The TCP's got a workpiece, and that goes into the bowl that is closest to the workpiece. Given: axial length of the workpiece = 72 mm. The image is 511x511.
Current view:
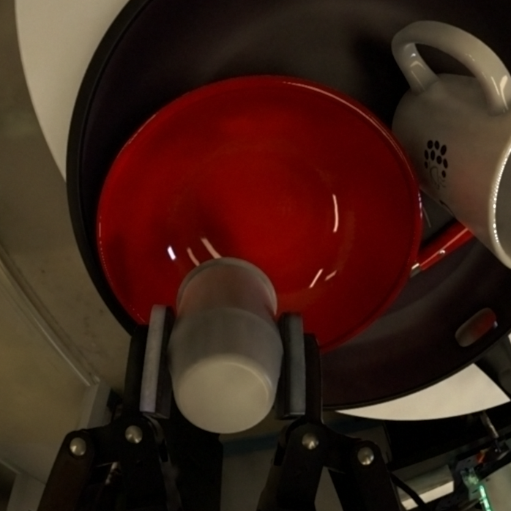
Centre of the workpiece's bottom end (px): (226,304)
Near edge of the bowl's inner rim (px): (262,87)

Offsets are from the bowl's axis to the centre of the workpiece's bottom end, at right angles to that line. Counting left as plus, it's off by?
19.3 mm

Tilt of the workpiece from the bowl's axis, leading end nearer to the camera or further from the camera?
Further
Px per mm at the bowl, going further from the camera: 1.8
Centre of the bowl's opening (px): (265,255)
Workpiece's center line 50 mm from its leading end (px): (225,360)

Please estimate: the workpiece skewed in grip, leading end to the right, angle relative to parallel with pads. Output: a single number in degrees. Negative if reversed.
0
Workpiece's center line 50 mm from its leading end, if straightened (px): (225,393)
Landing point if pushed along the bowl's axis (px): (226,286)
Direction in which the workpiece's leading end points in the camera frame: [-0.07, -0.41, 0.91]

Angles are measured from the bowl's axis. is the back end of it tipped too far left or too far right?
right

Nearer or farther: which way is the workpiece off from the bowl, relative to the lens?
Farther

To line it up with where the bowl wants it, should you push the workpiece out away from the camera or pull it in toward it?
Pull in
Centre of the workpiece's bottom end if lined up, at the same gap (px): (267,273)
